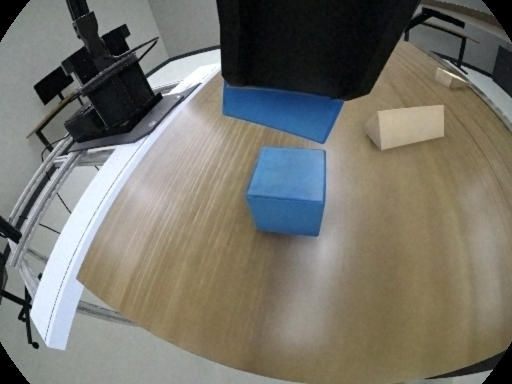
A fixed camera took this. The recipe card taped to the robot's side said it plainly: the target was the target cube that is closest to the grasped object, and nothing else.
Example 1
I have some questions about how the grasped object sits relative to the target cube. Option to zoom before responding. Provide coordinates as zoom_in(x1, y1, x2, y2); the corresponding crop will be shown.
zoom_in(170, 50, 390, 270)
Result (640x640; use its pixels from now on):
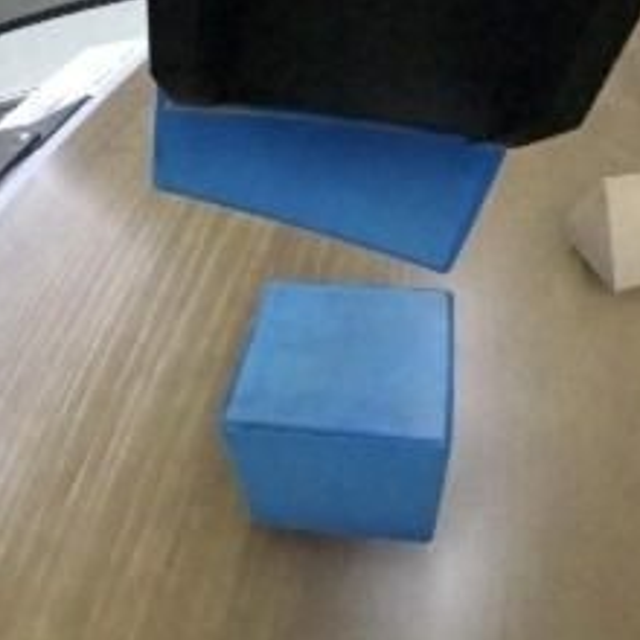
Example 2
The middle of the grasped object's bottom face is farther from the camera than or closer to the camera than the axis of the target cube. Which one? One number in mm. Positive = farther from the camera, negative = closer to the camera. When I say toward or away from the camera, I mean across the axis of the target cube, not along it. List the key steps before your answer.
Bottom at [321, 159], target cube at [345, 349]
Gap along the axis ≈ 30.6 mm
Pushed straight on, it lands at [344, 357]
Its miss has a component of 8.1 px closer to the camera
Scale that way ≈ 5.25 px/mm
Offset = 8.1 / 5.25 = 1.5 mm
So: -1.5
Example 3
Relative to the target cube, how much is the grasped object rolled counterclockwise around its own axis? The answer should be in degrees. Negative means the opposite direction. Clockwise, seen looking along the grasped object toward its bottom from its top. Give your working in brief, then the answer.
Across its bottom, its midline runs from [194, 127] to [448, 199]
Matched to the target cube, that would run from [193, 128] to [448, 198]
So it's rolled about 1° clockwise
So: -1
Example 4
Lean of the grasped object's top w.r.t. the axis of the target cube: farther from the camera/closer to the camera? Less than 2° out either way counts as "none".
none
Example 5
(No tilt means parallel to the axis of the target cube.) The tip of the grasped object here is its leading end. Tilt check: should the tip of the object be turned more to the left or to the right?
right
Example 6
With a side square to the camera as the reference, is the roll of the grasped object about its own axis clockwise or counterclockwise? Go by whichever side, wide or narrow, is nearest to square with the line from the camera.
clockwise
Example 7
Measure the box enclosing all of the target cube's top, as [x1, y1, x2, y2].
[213, 277, 455, 447]
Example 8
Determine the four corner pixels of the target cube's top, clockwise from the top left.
[263, 277], [455, 284], [453, 447], [213, 427]
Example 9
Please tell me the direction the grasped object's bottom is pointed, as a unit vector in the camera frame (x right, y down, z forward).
[-0.15, 0.59, 0.79]
